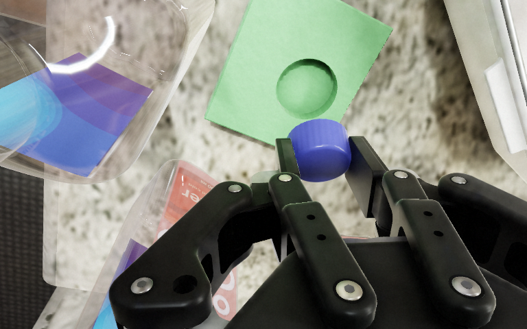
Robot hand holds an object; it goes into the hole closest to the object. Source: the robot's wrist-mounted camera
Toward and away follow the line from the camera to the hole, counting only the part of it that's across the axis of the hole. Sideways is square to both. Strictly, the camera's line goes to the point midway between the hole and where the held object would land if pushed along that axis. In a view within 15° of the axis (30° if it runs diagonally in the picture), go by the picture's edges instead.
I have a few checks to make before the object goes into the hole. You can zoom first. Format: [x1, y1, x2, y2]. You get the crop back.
[240, 20, 420, 200]
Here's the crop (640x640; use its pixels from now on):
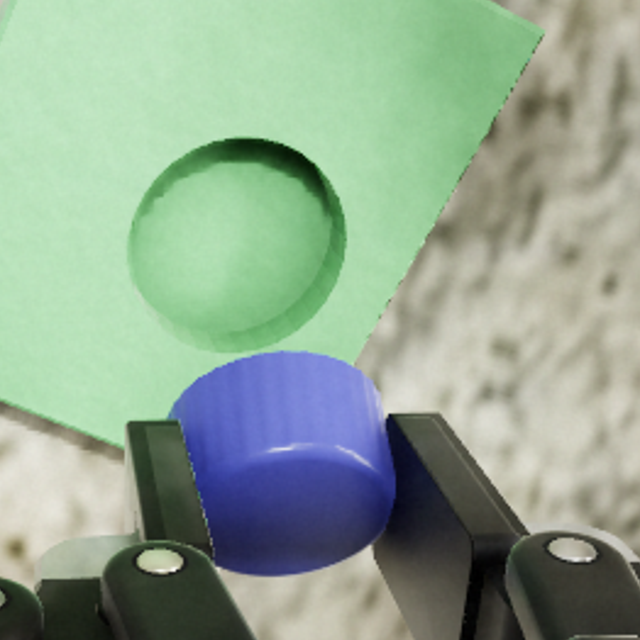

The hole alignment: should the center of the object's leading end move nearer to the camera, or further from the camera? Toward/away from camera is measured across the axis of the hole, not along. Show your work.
Leading end at x=272, y=426, hole at x=237, y=249
Gap along the axis ≈ 30.5 mm
Pushed straight in, it lands at x=236, y=351
Its miss has a component of 87.9 px further from the camera
Scale that way ≈ 5.81 px/mm
Offset = 87.9 / 5.81 = 15.1 mm
So: nearer

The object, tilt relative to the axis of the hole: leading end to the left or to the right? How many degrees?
14 deg right

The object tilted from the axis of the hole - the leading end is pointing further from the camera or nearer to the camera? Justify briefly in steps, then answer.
Leading end at x=272, y=426
10 mm back along its center line: x=281, y=481
If it were straight, that would be at x=287, y=456
The difference has a component of 23.0 px further from the camera
At about 6.41 px/mm, that's 23.0 / 6.41 = 3.6 mm
Its tail end leans asin(3.6 / 10) = 21° that way, so its leading end points nearer to the camera
So: nearer

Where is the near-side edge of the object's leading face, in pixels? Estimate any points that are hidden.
x=224, y=363

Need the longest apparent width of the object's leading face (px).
220

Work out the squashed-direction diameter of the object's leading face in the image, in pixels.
138
